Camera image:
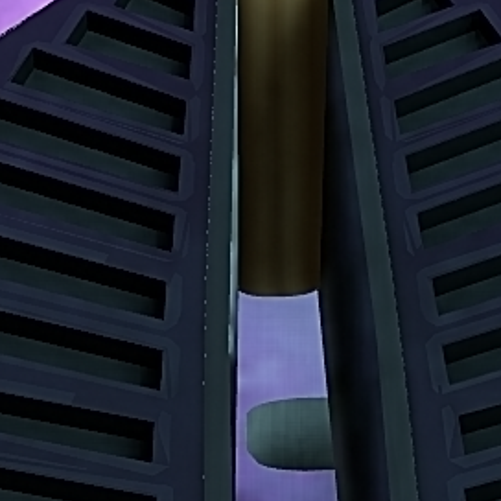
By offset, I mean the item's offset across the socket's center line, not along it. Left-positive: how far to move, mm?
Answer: -3 mm
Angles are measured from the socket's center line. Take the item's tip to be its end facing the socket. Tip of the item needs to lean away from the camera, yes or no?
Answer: No
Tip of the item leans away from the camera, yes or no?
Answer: Yes
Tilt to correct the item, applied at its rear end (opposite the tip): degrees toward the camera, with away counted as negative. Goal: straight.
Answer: -6°
